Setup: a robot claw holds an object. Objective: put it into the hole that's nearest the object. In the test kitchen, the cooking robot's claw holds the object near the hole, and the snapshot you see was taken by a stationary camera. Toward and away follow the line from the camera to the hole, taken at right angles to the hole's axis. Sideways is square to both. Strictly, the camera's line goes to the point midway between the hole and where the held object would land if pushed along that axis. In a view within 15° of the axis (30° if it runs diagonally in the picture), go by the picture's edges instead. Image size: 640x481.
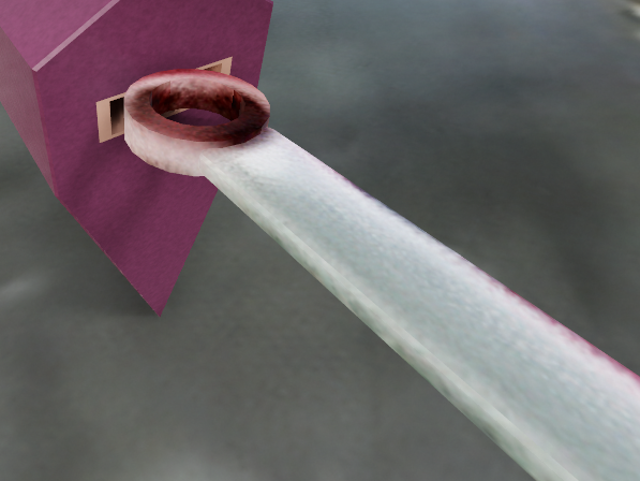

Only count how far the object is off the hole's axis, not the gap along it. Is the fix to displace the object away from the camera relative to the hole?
Yes
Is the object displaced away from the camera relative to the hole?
No
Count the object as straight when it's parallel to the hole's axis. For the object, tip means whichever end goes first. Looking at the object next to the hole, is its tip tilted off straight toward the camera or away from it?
Its tip is tilted off away from the camera.
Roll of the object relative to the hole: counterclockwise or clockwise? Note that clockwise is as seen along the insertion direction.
Clockwise
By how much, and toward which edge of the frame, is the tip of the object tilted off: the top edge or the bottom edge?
4° toward the bottom edge
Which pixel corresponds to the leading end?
(157, 86)
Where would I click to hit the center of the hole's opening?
(168, 97)
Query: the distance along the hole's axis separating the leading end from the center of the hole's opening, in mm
2 mm
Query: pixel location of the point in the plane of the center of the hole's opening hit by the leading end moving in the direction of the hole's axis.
(152, 82)
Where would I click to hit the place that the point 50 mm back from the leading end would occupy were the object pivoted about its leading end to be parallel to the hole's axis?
(396, 313)
